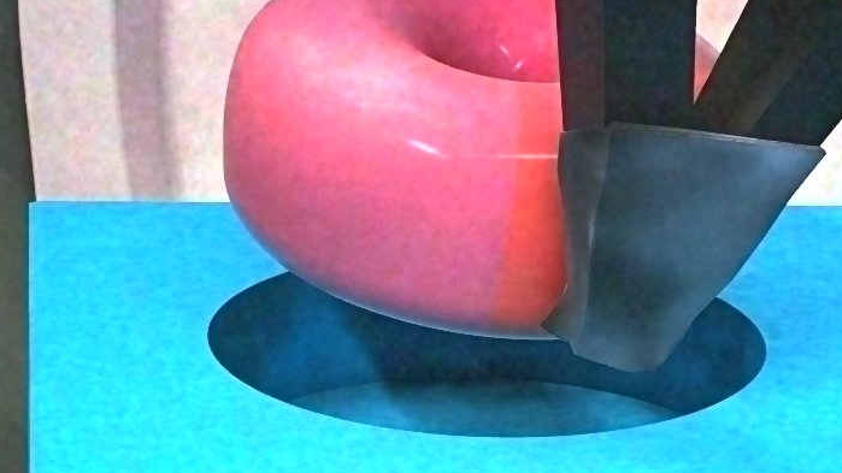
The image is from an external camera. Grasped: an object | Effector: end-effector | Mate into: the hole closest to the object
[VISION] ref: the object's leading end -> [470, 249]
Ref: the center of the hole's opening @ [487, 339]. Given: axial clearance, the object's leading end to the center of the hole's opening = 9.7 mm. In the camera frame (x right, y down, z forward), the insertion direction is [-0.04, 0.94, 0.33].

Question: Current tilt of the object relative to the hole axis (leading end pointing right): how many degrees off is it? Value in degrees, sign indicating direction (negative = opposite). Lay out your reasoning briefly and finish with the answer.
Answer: Leading end at [470, 249]
20 mm back along its center line: [497, 85]
If it were straight, that would be at [476, 77]
The difference has a component of 22.0 px right
At about 9.08 px/mm, that's 22.0 / 9.08 = 2.4 mm
Its back end leans asin(2.4 / 20) = 7° that way, so its leading end points left
=> -7

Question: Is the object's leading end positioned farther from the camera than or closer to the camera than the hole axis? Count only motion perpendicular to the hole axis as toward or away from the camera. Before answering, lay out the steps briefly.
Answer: Leading end at [470, 249], hole at [487, 339]
Gap along the axis ≈ 9.7 mm
Pushed straight in, it lands at [467, 331]
Its miss has a component of 7.0 px farther from the camera
Scale that way ≈ 2.98 px/mm
Offset = 7.0 / 2.98 = 2.3 mm
=> Farther

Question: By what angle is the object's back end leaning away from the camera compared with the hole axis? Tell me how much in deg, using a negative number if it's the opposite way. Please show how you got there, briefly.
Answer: If it were straight, the object would be seen about 71° from end-on
It's seen about 66° from end-on
Its back end leans 71 - 66 = 5° closer to the camera, so its leading end points farther from the camera
=> -5

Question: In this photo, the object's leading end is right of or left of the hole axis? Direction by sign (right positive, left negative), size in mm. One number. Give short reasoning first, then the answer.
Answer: Leading end at [470, 249], hole at [487, 339]
Gap along the axis ≈ 9.7 mm
Pushed straight in, it lands at [467, 331]
Its miss has a component of 19.9 px left
Scale that way ≈ 8.94 px/mm
Offset = 19.9 / 8.94 = 2.2 mm
=> -2.2

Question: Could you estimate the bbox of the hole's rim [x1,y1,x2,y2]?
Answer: [207, 249, 764, 437]
